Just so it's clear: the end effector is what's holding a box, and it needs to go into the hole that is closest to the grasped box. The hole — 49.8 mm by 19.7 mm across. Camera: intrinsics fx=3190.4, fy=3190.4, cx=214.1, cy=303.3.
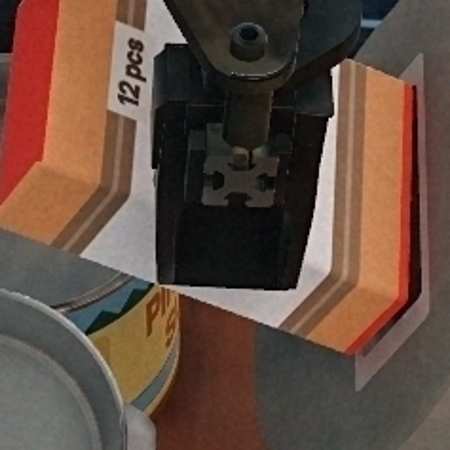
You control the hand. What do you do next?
Roll the box 4 deg anticlockwise, as seen from its rear end. Then push it straight in.

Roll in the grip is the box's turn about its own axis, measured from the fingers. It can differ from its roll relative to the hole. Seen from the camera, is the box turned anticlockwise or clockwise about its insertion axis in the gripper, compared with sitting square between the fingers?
Clockwise

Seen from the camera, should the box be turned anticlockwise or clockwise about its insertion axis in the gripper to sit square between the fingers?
Anticlockwise

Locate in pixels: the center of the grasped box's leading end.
[385, 219]

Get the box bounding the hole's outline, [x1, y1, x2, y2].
[360, 82, 422, 359]

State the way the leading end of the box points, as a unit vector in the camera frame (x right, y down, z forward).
[0.87, 0.32, 0.38]

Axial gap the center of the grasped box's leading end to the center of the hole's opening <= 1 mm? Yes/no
Yes

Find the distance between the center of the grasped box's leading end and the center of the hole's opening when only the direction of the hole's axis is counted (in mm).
0.7

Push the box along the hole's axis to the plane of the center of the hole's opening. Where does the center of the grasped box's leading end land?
[388, 220]
